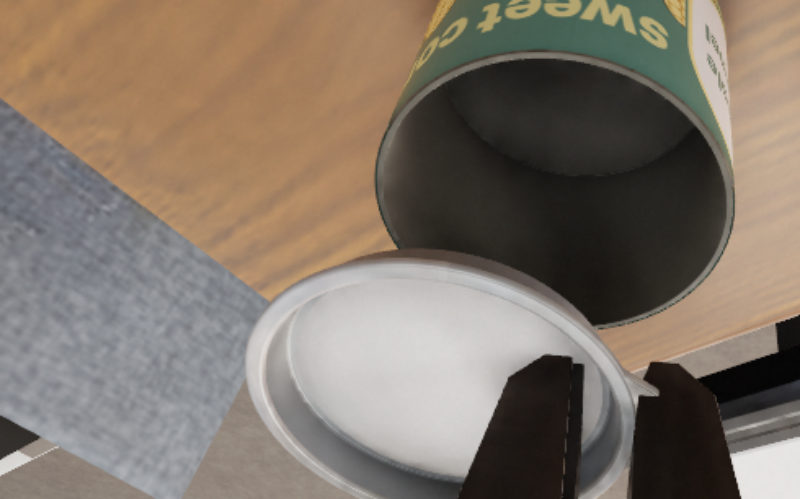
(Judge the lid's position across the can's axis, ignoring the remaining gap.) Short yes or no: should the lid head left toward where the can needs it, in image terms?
No

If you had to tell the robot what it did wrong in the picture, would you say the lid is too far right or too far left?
I'd say it's too far left.

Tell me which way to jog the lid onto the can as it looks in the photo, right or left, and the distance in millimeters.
Right, 11.6 millimeters

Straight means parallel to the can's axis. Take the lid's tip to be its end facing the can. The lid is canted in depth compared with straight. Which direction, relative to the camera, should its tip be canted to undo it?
Toward the camera

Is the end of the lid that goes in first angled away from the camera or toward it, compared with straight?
away

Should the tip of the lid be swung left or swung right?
It should be swung left.

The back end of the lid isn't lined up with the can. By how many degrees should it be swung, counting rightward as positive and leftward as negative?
+2°

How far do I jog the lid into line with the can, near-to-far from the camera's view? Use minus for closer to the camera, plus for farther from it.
-20.0 mm
